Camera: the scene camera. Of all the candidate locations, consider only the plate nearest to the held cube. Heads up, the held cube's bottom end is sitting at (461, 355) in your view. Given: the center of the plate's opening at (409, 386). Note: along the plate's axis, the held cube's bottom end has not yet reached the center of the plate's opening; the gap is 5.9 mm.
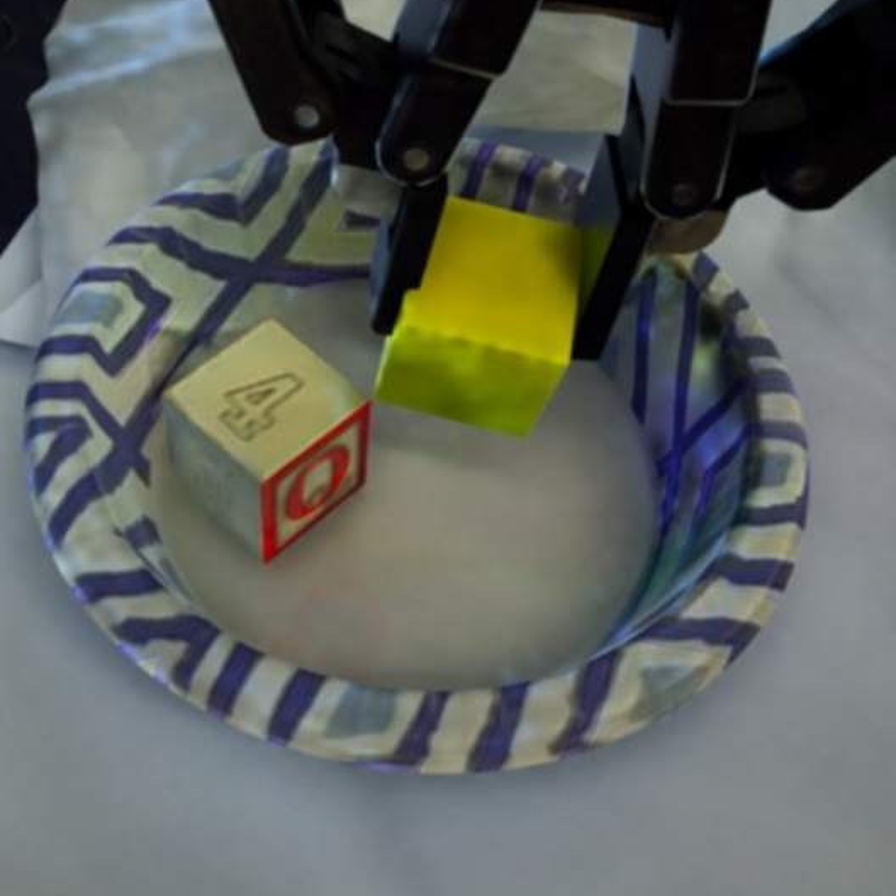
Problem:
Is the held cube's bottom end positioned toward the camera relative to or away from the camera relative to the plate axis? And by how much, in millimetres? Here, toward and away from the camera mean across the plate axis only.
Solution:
5 mm away
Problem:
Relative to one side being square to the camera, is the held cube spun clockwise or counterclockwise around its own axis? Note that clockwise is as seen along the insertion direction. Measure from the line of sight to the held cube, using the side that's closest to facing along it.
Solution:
counterclockwise
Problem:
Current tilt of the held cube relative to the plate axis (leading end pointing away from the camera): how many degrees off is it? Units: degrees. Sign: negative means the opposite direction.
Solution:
8
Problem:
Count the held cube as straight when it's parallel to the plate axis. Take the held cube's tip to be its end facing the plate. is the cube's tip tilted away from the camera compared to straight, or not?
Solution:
yes
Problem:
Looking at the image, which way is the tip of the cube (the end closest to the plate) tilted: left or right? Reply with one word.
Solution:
left
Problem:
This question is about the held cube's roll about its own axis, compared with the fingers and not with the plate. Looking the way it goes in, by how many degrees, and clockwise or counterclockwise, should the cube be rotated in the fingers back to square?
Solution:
It should be rotated 9° counterclockwise back to square.
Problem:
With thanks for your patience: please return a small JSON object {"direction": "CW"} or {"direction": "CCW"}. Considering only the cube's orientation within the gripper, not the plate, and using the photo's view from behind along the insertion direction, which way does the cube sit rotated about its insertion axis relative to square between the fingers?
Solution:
{"direction": "CW"}
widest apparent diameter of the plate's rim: 659 px
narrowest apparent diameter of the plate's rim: 520 px
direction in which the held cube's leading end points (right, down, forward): [-0.09, 0.55, 0.83]
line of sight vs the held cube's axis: 32°
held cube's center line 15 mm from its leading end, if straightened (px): (468, 304)
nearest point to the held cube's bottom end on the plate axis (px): (411, 367)
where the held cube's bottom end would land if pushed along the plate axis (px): (458, 374)
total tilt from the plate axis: 11°
